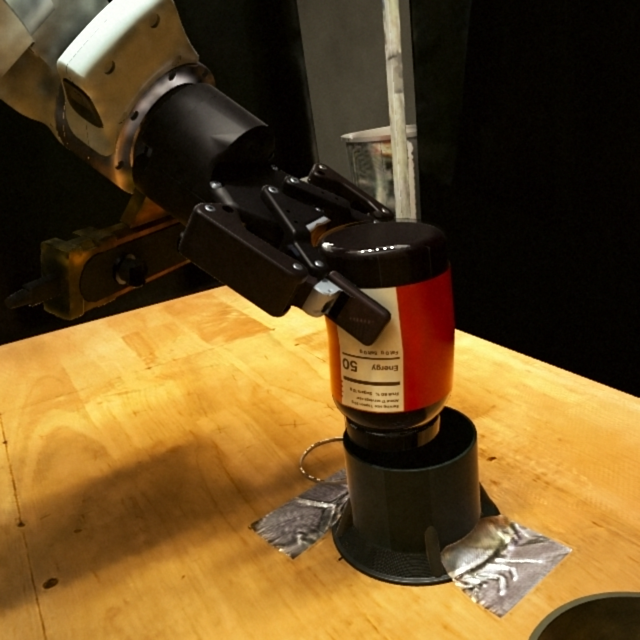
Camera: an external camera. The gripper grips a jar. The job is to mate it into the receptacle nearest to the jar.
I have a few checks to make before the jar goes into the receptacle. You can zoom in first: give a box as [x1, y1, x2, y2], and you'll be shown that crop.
[170, 160, 530, 520]
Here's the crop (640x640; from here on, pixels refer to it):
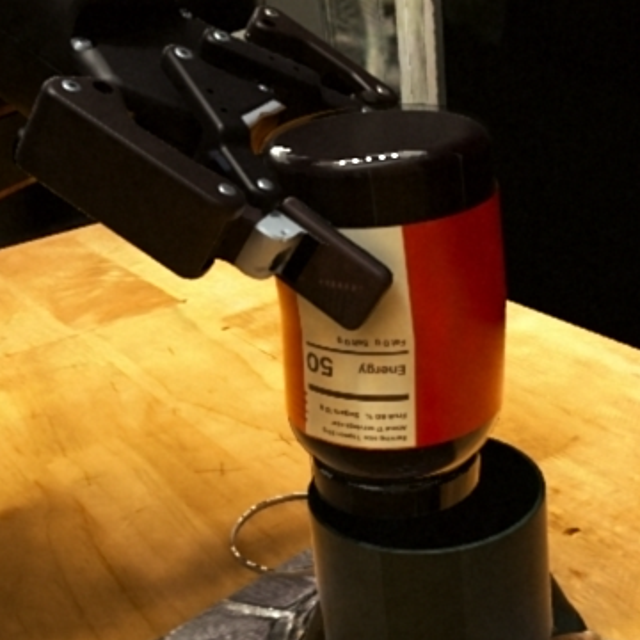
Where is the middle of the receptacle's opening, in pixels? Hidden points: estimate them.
(424, 485)
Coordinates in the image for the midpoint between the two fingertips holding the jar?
(436, 274)
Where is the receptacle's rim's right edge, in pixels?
(539, 477)
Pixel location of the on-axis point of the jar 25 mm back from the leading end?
(389, 407)
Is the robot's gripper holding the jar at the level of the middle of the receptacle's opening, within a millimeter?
no
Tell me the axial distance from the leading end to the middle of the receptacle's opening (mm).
3.9 mm
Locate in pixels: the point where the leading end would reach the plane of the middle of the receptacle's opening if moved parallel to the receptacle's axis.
(395, 483)
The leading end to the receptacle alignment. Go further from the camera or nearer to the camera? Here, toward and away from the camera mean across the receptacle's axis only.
nearer
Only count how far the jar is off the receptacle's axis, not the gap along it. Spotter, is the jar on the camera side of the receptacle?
No
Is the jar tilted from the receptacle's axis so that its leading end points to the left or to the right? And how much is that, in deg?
left, 1°
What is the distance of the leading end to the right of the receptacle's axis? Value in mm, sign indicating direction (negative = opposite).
-9.5
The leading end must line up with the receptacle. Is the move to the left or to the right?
right
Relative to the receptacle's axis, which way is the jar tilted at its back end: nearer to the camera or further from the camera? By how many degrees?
nearer, 1°
